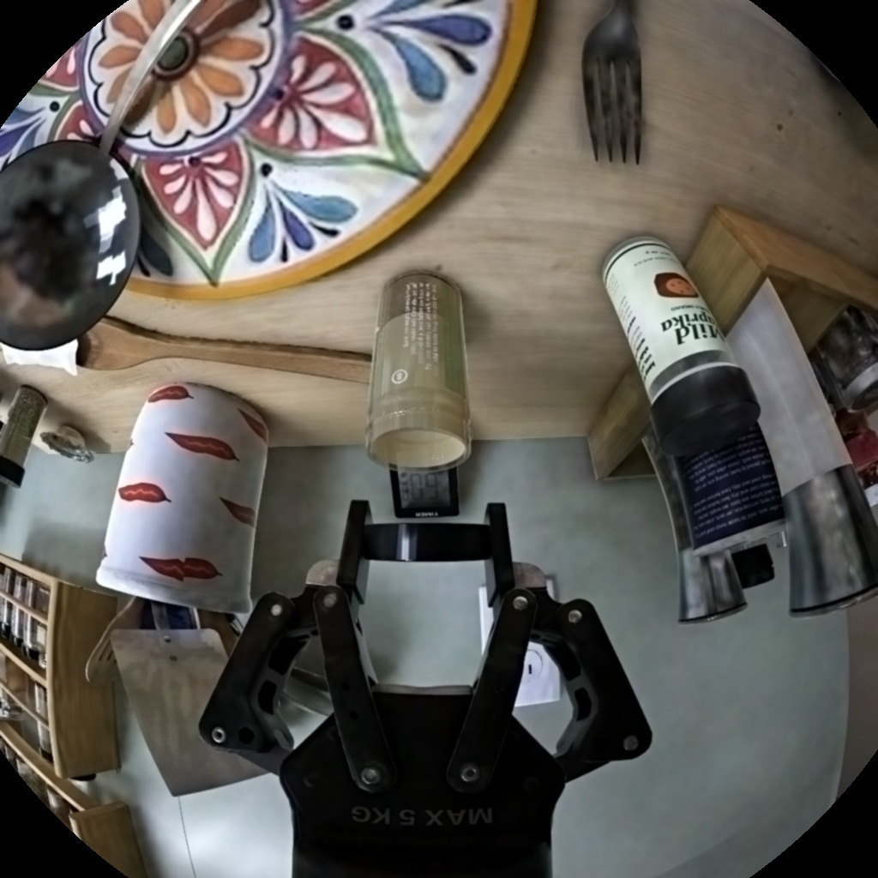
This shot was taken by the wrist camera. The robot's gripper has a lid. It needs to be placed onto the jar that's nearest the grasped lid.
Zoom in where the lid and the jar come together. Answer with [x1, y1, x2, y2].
[310, 410, 530, 630]
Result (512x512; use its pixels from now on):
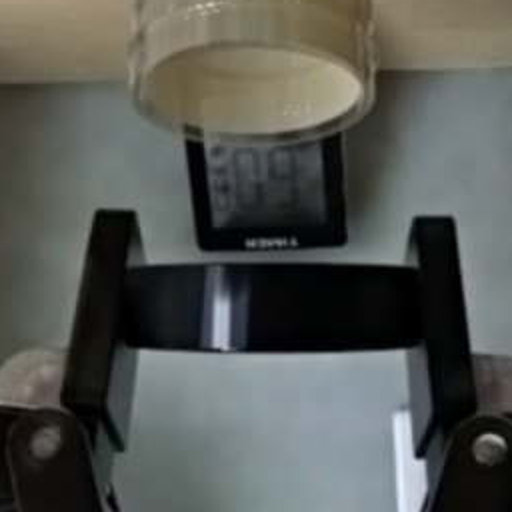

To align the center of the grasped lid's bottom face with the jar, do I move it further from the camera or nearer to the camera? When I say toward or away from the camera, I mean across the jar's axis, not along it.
Further

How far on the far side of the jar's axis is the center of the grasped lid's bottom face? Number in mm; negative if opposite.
-1

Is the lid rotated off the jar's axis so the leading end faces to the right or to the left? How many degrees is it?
0 degrees

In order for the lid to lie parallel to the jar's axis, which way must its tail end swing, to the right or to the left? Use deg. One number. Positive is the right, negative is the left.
0

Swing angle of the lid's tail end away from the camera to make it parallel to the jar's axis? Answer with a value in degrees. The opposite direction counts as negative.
-10
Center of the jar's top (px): (252, 101)
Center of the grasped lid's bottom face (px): (272, 272)
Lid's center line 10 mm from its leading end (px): (272, 331)
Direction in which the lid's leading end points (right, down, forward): [-0.01, -0.96, 0.29]
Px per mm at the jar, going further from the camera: 2.3
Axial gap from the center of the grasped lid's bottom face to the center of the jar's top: 33 mm
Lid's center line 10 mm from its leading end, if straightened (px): (272, 330)
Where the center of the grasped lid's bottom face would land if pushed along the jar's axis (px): (270, 98)
